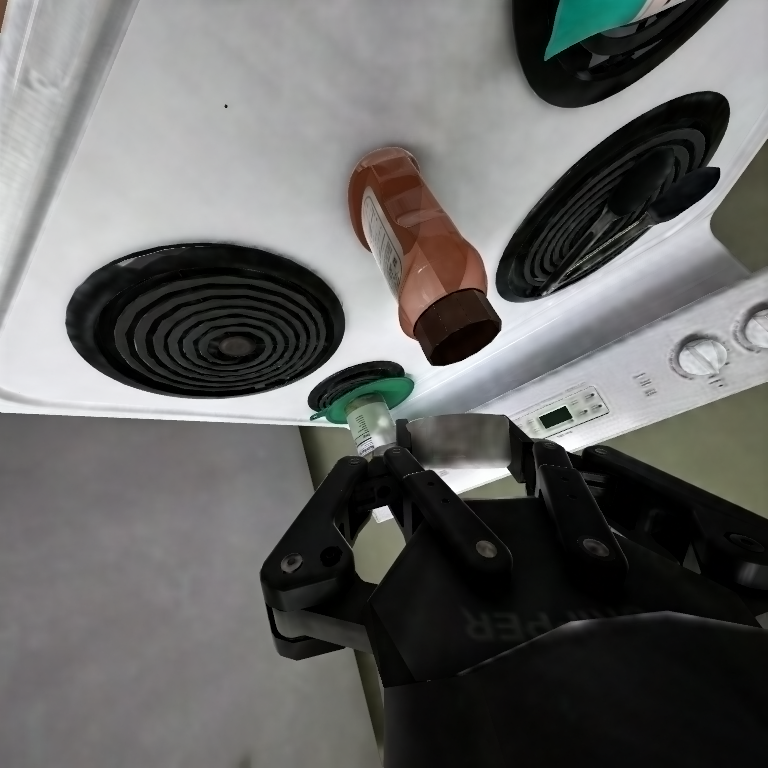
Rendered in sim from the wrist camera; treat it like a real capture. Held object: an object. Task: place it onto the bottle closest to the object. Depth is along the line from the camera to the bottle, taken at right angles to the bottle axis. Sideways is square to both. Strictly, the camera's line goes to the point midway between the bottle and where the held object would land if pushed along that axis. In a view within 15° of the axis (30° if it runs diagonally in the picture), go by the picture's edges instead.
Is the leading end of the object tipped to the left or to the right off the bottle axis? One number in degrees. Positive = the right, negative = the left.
+19
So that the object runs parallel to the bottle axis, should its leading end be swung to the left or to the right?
left
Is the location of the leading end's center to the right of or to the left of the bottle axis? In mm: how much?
24.7 mm left
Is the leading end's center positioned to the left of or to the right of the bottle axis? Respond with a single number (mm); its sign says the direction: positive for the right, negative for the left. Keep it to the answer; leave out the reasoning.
-24.7
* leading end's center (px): [454, 423]
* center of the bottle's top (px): [464, 344]
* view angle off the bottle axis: 68 degrees
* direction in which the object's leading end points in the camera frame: [-0.02, -0.95, 0.31]
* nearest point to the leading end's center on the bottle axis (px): [498, 405]
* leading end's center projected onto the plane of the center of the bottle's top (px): [425, 361]
